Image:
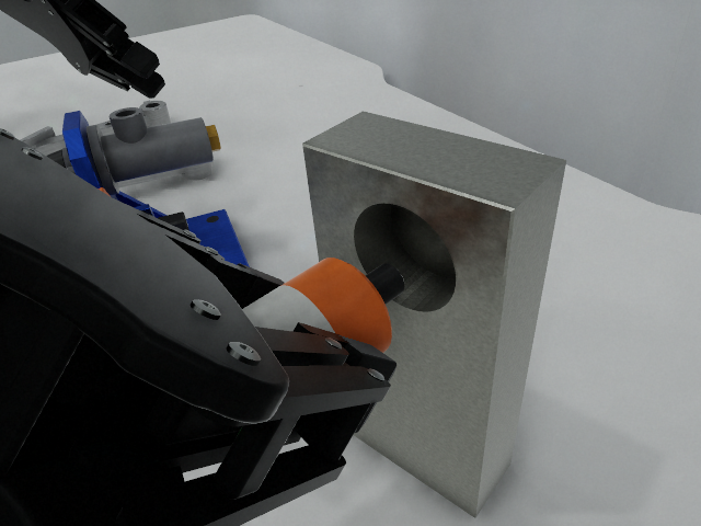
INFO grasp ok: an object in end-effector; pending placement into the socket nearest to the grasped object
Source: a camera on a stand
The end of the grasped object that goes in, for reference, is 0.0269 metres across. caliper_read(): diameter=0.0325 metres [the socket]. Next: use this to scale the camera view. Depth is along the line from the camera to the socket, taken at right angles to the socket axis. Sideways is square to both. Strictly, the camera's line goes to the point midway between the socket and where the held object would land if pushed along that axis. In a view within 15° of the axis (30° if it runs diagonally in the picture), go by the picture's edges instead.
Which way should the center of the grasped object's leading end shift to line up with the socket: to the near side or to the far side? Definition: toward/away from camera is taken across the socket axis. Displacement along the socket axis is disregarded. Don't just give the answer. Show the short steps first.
Leading end at [393, 277], socket at [401, 259]
Gap along the axis ≈ 4.6 mm
Pushed straight in, it lands at [403, 268]
Its miss has a component of 4.1 px to the far side
Scale that way ≈ 2.44 px/mm
Offset = 4.1 / 2.44 = 1.7 mm
Final answer: near side
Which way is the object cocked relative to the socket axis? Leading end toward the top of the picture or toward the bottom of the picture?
down
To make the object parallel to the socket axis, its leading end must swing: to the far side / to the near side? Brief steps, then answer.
Leading end at [393, 277]
20 mm back along its center line: [335, 317]
If it were straight, that would be at [343, 321]
The difference has a component of 4.4 px to the far side
At about 2.14 px/mm, that's 4.4 / 2.14 = 2.1 mm
Its rear end leans asin(2.1 / 20) = 6° that way, so its leading end points to the near side
Final answer: far side
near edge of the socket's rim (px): [435, 230]
